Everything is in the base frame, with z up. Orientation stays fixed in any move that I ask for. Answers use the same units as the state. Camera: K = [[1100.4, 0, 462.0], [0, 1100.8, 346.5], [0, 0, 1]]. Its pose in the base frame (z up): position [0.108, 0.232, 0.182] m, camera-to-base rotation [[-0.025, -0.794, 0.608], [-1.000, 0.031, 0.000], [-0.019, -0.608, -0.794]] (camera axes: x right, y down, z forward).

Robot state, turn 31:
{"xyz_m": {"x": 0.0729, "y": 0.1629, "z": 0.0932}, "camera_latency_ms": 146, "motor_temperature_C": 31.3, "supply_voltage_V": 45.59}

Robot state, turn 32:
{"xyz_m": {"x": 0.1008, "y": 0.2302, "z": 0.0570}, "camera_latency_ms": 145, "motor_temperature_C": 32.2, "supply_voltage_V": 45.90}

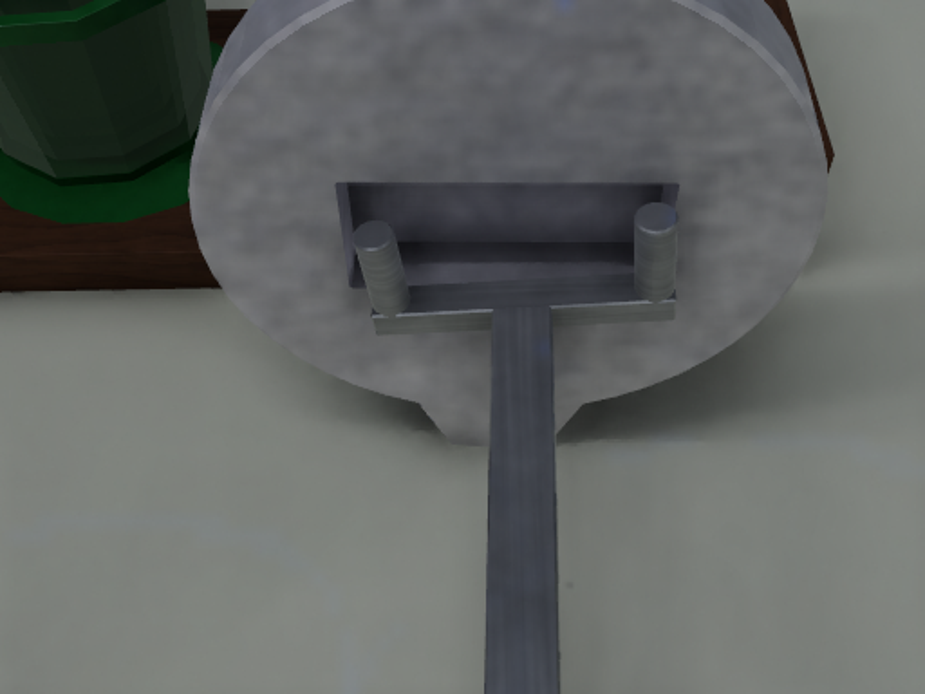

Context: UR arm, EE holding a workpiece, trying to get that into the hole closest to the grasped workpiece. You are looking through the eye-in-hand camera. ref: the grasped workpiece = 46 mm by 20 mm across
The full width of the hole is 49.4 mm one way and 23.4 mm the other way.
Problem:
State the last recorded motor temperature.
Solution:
32.2 C
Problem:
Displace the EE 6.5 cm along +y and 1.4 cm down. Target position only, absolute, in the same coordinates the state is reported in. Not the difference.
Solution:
{"x": 0.1008, "y": 0.2952, "z": 0.0430}
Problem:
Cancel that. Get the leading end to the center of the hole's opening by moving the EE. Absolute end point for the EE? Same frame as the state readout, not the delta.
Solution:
{"x": 0.1045, "y": 0.2320, "z": 0.0571}
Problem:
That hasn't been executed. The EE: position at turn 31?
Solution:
{"x": 0.0729, "y": 0.1629, "z": 0.0932}
